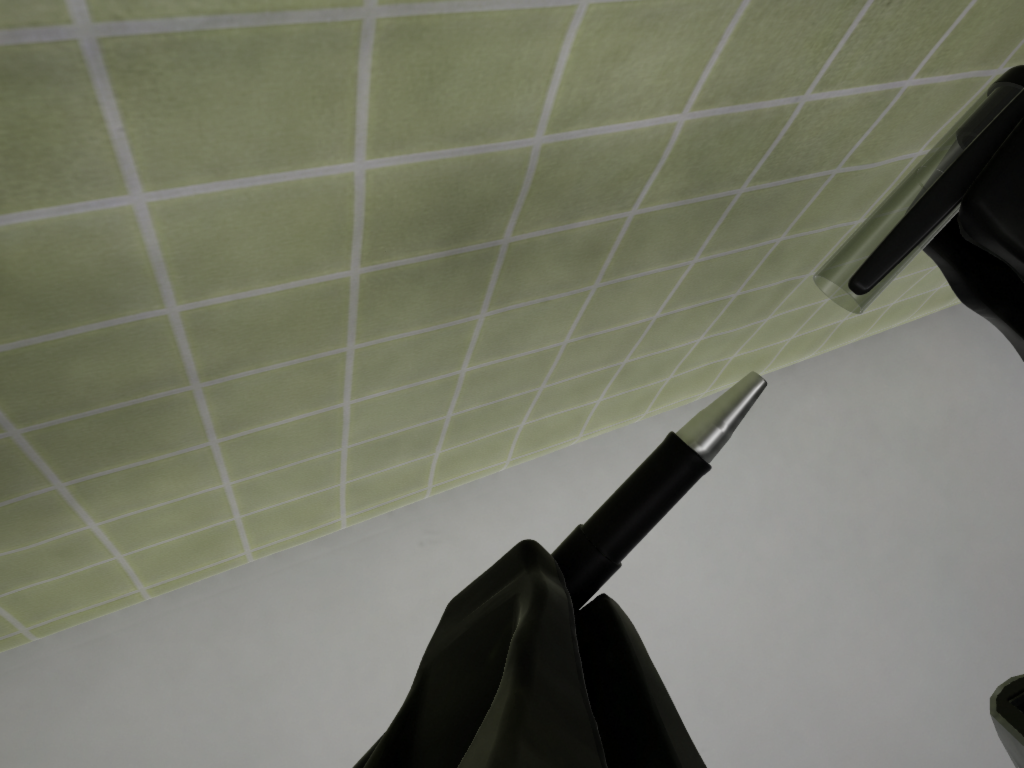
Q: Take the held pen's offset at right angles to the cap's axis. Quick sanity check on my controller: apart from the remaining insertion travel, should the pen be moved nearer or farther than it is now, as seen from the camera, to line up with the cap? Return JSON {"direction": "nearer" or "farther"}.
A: {"direction": "farther"}

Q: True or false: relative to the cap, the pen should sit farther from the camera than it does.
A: True

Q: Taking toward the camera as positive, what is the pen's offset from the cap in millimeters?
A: 7.5 mm
